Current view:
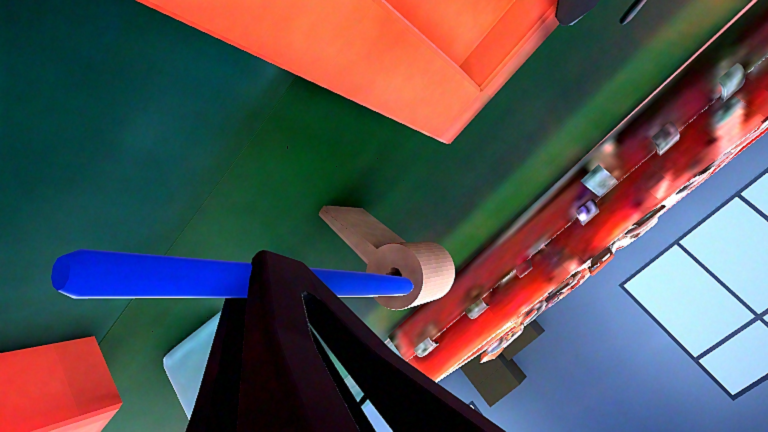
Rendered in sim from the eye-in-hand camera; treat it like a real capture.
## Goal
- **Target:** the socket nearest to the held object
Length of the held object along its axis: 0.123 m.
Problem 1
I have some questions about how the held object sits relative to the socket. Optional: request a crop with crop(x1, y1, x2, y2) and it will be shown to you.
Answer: crop(350, 230, 450, 330)
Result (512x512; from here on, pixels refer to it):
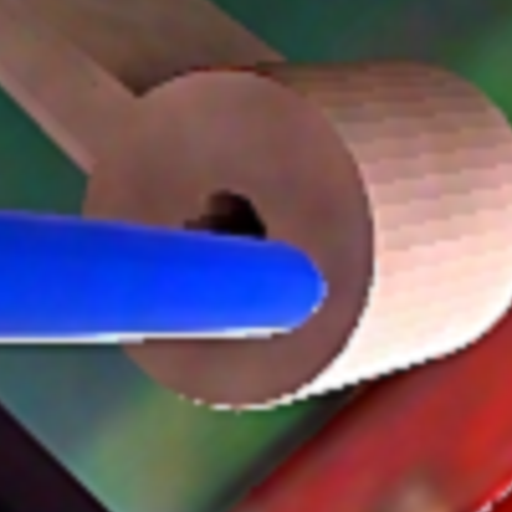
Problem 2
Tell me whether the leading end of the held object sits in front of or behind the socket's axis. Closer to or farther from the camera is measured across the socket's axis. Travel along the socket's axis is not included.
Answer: in front
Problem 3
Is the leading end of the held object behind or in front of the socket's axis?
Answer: in front
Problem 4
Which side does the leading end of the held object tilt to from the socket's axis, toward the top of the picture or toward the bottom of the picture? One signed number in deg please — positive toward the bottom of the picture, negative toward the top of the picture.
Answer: 6.5
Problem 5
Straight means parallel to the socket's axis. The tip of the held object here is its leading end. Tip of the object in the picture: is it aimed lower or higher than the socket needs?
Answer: lower
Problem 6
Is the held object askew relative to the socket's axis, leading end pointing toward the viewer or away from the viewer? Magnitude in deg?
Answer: away, 2.8 deg
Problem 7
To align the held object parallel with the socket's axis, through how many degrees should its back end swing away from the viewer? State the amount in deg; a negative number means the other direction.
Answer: 2.8
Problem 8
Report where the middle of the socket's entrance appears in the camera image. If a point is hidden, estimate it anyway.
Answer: x=223, y=237
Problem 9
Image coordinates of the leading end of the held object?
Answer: x=306, y=288
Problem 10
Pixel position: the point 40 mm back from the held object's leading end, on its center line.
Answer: x=14, y=277
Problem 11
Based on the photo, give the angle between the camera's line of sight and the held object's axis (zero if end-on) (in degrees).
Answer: 26.3 deg
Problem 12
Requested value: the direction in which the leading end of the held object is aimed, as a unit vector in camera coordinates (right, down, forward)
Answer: [0.49, 0.15, 0.86]
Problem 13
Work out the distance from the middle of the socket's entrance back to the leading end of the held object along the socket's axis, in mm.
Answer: 3 mm
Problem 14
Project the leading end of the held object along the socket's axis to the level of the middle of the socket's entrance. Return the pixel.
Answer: x=324, y=284
